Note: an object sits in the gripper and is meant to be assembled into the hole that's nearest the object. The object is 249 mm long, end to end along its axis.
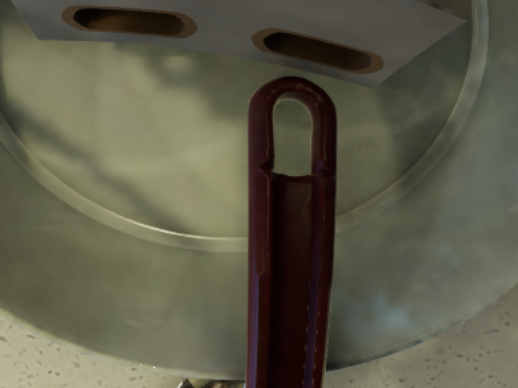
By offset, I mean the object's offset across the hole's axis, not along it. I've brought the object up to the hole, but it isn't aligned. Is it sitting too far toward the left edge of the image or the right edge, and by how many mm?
The left edge, 4.7 mm
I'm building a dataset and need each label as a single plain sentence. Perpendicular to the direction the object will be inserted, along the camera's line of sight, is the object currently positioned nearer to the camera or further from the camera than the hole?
It is positioned further from the camera.
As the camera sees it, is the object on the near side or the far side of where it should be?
the far side
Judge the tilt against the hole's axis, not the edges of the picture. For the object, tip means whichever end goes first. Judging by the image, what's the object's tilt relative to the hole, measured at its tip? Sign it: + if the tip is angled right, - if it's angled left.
-8°
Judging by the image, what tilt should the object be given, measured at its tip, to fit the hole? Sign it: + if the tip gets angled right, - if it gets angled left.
8°
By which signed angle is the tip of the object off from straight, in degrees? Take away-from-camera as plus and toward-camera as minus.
-3°
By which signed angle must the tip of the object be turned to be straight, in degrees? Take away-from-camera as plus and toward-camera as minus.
+3°
